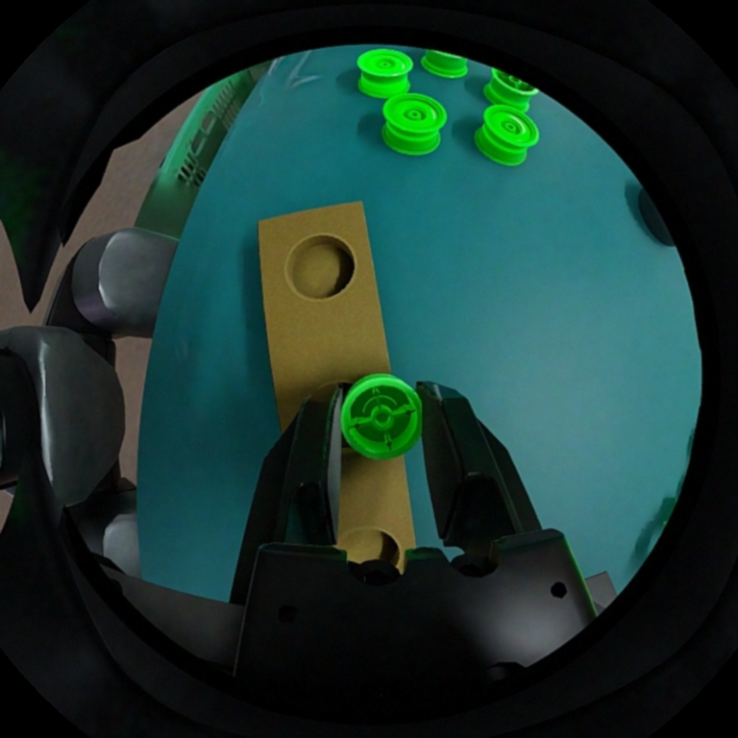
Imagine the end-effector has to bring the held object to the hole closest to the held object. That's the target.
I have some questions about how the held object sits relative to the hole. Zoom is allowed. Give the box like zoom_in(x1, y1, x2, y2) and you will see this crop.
zoom_in(270, 260, 520, 510)
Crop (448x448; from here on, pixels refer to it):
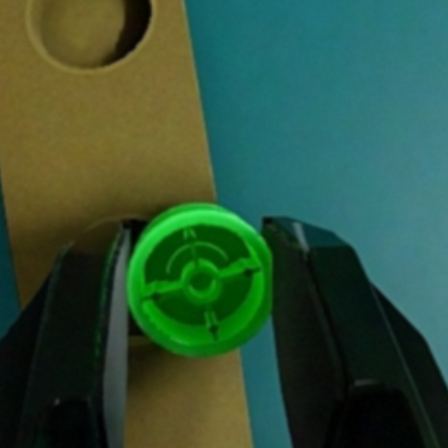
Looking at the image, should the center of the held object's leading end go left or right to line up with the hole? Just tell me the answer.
Left
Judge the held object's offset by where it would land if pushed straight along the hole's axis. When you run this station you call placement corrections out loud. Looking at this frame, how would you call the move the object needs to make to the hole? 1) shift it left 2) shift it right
1
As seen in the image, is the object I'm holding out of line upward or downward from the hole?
upward
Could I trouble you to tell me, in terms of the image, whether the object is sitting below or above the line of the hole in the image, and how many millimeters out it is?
Above, 4 mm
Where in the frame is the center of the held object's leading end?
(197, 268)
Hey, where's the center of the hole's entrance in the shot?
(130, 283)
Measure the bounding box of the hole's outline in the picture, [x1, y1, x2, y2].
[66, 219, 194, 346]
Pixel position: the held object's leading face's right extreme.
(263, 268)
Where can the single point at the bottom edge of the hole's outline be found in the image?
(130, 346)
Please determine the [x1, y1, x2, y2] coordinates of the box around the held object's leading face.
[132, 203, 262, 331]
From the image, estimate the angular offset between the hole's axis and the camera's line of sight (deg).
9 degrees
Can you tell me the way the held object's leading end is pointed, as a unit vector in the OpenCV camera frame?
[-0.02, -0.06, 1.00]
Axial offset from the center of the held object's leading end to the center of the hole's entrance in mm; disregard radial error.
Can't tell exactly when looking along the axis: about 0 to 9 mm. A look from the side would help.
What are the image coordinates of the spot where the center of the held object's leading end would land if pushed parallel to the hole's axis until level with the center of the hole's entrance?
(196, 265)
